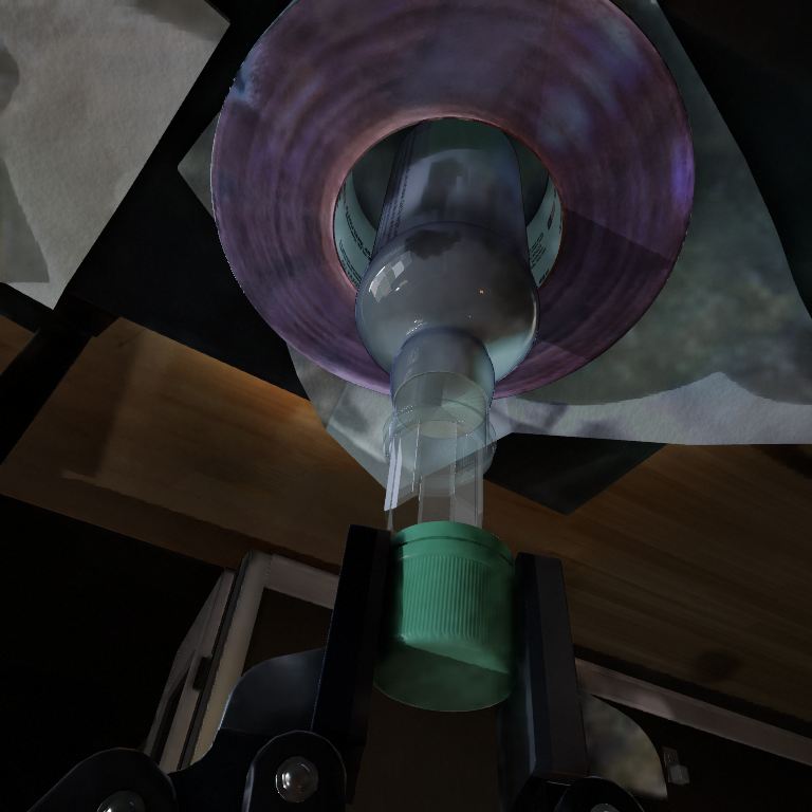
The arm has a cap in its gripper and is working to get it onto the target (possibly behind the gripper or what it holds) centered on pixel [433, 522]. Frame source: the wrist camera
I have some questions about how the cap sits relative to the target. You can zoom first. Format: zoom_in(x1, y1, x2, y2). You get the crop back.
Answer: zoom_in(310, 420, 620, 730)
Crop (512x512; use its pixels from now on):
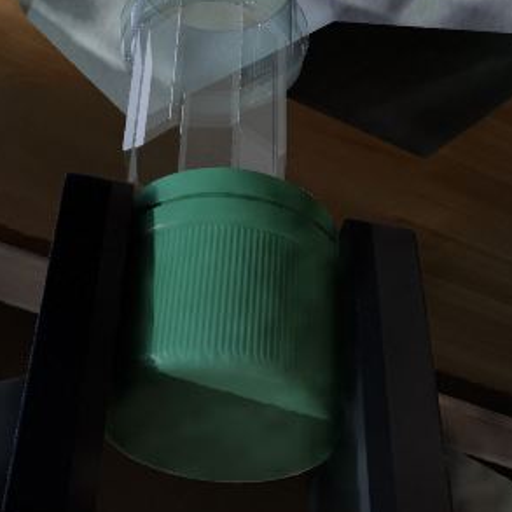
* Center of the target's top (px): (204, 169)
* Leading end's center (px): (227, 235)
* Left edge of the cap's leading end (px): (119, 227)
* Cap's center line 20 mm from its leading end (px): (218, 405)
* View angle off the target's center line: 54.8°
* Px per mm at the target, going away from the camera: 4.9
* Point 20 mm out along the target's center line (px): (194, 326)
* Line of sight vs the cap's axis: 54.9°
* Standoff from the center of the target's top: 0.0086 m
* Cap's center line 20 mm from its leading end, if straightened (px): (220, 410)
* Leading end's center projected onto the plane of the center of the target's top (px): (230, 172)
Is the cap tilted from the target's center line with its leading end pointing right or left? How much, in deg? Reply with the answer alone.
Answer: Right, 0.8°
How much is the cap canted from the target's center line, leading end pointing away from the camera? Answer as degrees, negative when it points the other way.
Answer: 3.4
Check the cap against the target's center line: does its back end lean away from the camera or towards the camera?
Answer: Towards
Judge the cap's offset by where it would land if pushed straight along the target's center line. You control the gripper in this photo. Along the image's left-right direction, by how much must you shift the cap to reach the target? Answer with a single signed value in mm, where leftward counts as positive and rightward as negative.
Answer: +3.1 mm
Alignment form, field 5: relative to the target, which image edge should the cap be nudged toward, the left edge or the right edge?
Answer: Left edge
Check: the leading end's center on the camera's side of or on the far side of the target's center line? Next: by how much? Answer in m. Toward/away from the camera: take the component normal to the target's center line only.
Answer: Far side, 0.0003 m
